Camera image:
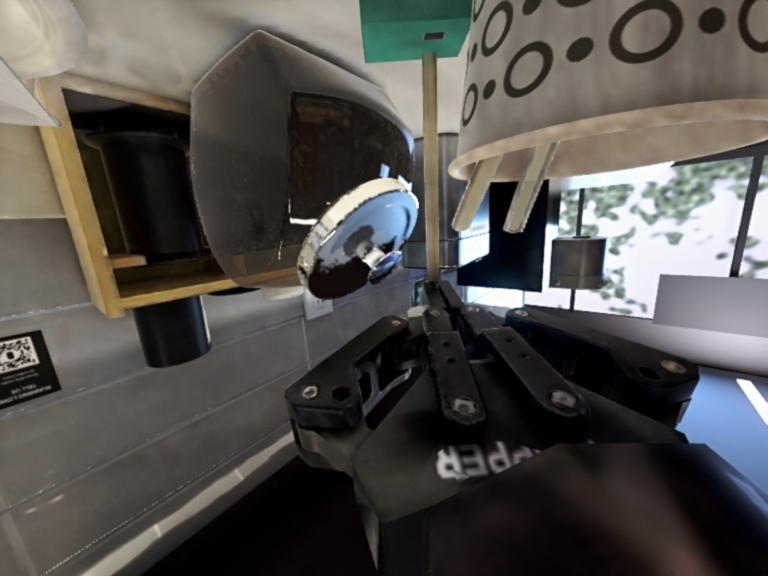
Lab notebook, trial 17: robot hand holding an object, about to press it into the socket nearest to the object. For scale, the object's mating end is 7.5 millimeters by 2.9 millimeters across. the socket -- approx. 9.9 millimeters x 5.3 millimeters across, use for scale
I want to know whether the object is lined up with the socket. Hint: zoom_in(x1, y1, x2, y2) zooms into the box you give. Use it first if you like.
zoom_in(370, 0, 480, 110)
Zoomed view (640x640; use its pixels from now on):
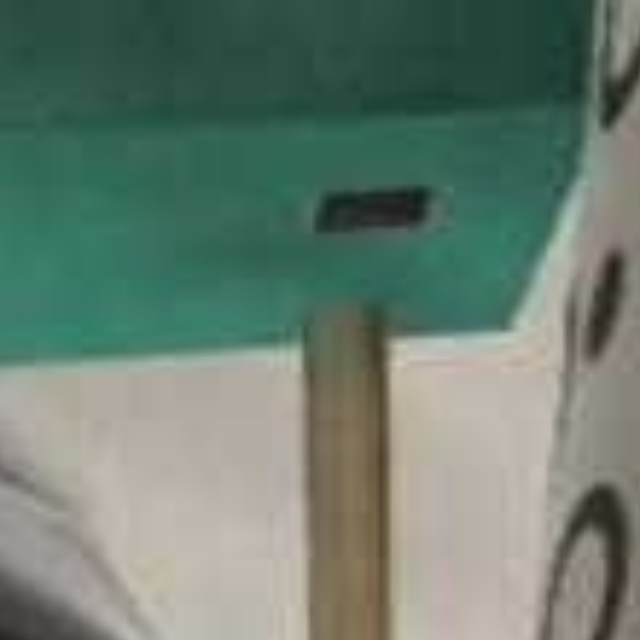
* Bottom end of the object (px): (345, 311)
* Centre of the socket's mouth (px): (374, 209)
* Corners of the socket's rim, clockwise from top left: (320, 193), (439, 184), (426, 225), (311, 233)
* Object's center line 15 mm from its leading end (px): (349, 505)
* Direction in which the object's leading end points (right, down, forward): [-0.06, -0.97, -0.22]
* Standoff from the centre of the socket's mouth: 5.5 mm
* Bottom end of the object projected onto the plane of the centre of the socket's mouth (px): (343, 237)
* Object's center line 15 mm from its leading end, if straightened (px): (350, 505)
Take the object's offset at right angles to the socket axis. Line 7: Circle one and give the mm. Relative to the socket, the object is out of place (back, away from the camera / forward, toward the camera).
Back, away from the camera, 3.1 mm
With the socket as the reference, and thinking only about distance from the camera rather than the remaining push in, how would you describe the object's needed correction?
Closer to the camera
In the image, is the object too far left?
Yes
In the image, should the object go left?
No
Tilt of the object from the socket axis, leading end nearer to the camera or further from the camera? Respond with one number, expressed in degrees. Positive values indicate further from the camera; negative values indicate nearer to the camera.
0
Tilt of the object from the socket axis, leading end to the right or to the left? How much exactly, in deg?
0°
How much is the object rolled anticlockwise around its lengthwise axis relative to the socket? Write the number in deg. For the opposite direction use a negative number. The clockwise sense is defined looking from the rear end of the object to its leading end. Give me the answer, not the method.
-2
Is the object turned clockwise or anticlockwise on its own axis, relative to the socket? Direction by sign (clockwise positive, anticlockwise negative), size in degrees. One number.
2
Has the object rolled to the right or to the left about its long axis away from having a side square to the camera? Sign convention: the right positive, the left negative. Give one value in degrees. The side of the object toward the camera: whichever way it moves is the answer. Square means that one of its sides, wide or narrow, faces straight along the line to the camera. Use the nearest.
12
